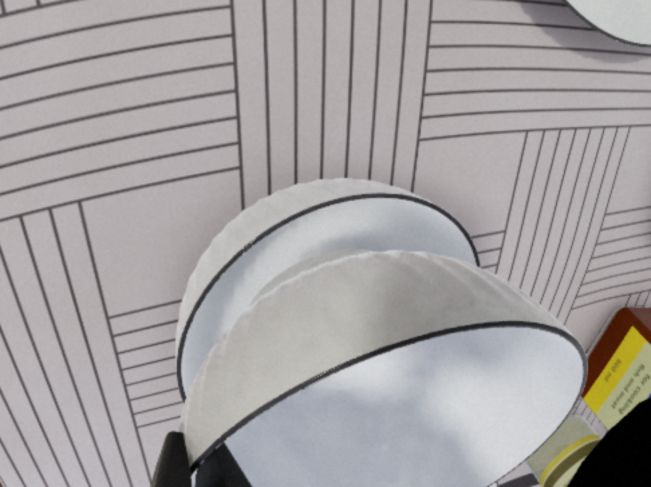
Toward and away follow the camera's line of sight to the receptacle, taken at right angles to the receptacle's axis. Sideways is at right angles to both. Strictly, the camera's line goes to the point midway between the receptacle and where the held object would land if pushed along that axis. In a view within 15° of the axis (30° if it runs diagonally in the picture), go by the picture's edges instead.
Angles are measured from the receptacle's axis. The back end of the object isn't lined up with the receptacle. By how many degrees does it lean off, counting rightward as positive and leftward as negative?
-7°
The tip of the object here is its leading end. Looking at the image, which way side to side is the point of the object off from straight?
Right
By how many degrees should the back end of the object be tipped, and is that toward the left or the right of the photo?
7°, toward the right.
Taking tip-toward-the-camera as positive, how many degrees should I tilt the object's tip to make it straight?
-6 degrees
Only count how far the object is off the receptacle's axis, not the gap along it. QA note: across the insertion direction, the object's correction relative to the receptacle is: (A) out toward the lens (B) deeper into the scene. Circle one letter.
B
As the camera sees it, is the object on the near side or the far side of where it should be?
the near side
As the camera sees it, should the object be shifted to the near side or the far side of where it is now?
the far side
